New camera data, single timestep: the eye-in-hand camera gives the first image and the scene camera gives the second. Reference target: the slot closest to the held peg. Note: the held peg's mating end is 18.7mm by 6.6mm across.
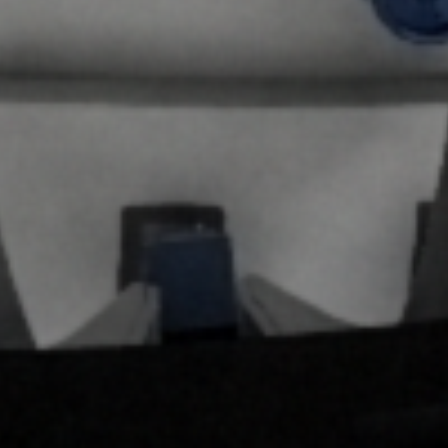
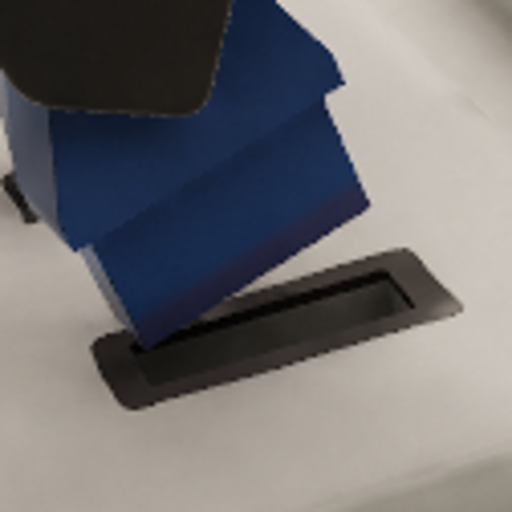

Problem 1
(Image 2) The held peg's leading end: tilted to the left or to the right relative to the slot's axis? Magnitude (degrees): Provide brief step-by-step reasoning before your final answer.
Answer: Leading end at (241, 262)
10 mm back along its center line: (183, 144)
If it were straight, that would be at (213, 129)
The difference has a component of 32.1 px to the left
At about 14.85 px/mm, that's 32.1 / 14.85 = 2.2 mm
Its rear end leans asin(2.2 / 10) = 13° that way, so its leading end points to the right
So: 13° right
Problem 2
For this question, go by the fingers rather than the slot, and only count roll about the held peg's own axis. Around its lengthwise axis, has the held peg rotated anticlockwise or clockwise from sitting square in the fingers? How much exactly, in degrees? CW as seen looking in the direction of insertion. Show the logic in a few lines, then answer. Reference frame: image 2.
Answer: Across its leading end, its midline runs from (129, 333) to (352, 192)
Square in the fingers, that would run from (127, 330) to (355, 194)
So it's rolled about 3° anticlockwise
So: 3° anticlockwise
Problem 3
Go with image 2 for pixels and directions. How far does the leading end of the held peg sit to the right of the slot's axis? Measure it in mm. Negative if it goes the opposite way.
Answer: -1.0
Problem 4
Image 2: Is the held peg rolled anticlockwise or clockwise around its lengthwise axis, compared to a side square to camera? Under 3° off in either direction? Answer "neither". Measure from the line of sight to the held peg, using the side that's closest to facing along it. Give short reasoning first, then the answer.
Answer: Across its leading end, its midline runs from (129, 333) to (352, 192)
Square to the camera, that would run from (122, 322) to (362, 201)
So it's rolled about 12° anticlockwise
So: anticlockwise
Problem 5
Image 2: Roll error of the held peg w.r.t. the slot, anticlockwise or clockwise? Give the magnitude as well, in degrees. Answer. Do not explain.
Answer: 8° anticlockwise
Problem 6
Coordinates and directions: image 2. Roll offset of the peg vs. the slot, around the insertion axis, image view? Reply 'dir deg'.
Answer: ccw 8
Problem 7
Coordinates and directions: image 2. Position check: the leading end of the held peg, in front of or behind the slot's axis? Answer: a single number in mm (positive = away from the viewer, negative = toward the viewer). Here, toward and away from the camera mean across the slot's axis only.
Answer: 2.7
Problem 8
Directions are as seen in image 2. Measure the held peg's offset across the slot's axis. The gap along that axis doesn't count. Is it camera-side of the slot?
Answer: No.
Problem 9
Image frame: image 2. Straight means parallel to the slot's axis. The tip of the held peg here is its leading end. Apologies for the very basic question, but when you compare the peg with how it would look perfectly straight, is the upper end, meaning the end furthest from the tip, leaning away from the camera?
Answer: No
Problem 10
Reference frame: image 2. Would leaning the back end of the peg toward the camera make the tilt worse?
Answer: Yes
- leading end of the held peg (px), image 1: (195, 304)
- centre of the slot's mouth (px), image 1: (170, 293)
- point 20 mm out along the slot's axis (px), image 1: (177, 376)
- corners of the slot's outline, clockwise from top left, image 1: (140, 222), (204, 222), (198, 360), (136, 359)
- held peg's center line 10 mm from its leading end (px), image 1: (198, 327)
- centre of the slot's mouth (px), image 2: (271, 327)
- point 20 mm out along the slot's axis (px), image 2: (213, 56)
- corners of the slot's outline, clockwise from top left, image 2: (126, 345), (385, 267), (419, 308), (150, 389)
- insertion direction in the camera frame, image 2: [0.19, 0.82, 0.54]
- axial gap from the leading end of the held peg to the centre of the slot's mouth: 4.0 mm
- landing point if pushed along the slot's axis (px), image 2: (253, 313)
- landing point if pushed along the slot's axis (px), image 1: (193, 289)
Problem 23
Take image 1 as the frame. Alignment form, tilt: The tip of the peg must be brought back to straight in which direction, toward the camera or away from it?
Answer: The tip must be brought back 13° toward the camera.
